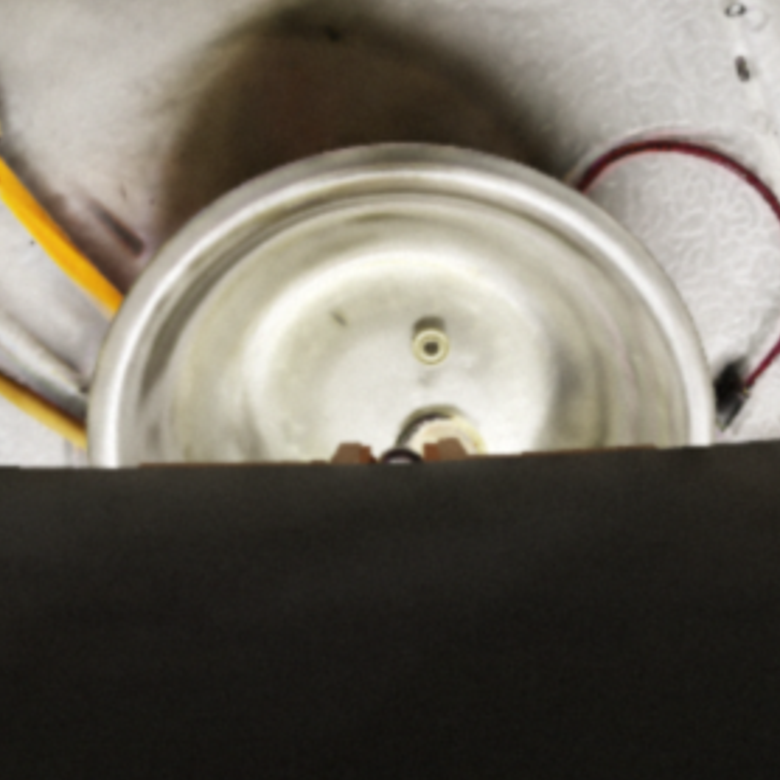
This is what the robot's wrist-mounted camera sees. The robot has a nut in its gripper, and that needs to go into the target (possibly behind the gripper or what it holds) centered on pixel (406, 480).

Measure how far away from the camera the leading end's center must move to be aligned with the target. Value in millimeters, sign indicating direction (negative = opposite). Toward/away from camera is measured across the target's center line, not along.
6.9
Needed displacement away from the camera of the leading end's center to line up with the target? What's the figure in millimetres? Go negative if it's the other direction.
6.9
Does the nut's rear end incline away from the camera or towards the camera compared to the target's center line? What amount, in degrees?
Hard to tell from this view: probably between 27.0° towards and 6.0° away. A closer look or another angle would help.
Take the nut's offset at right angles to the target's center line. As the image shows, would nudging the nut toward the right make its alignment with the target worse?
No
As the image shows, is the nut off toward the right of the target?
No
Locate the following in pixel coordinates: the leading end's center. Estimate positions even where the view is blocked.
[400, 469]
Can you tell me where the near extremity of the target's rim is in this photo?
[379, 172]
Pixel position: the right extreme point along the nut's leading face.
[426, 466]
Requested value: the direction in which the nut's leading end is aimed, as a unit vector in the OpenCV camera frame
[0.03, -0.09, 1.00]
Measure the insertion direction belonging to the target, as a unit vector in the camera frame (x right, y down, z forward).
[0.01, -0.24, 0.97]
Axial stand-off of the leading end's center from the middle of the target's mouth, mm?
9.4 mm
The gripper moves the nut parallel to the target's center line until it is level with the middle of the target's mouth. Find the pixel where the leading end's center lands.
[398, 451]
